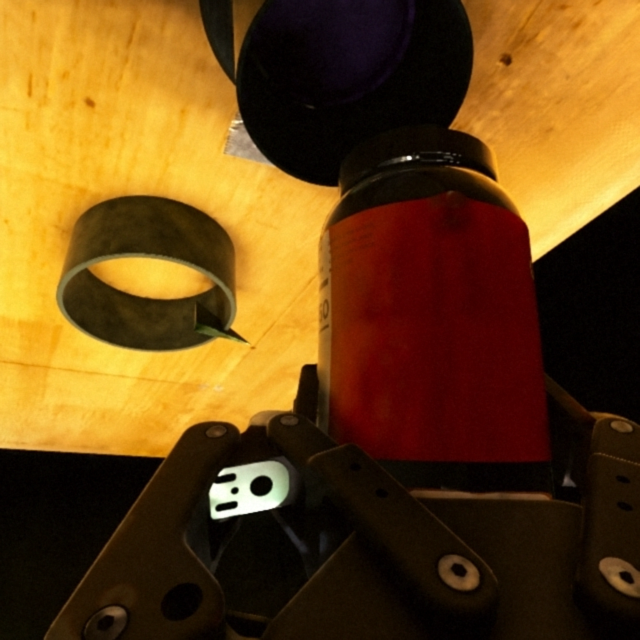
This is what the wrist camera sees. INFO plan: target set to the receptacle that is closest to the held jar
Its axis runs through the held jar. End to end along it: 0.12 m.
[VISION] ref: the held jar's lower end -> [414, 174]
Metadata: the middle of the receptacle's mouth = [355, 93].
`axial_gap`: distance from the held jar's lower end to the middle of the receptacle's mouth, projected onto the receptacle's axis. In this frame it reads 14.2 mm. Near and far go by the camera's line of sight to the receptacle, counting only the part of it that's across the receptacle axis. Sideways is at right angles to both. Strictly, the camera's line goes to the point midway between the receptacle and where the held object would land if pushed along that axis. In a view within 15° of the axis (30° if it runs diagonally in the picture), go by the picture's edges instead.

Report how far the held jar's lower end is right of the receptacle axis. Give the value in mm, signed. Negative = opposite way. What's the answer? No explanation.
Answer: 10.7
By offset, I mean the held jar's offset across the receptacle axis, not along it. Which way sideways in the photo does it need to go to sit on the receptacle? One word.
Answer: left
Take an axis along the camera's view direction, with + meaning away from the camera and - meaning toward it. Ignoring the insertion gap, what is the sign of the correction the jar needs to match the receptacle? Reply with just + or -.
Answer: -
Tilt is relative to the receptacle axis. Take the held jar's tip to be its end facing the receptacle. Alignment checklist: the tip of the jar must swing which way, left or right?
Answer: left
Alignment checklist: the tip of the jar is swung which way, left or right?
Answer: right
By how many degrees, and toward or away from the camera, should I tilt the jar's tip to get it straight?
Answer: 15 degrees, away from the camera.
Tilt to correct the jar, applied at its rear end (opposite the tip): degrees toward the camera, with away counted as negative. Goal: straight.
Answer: 15°
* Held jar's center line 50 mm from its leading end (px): [419, 304]
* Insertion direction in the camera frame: [-0.12, -0.83, 0.55]
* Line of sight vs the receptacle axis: 32°
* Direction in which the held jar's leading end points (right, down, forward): [0.02, -0.97, 0.25]
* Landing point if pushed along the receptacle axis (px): [406, 150]
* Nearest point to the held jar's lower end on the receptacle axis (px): [362, 118]
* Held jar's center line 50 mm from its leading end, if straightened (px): [452, 280]
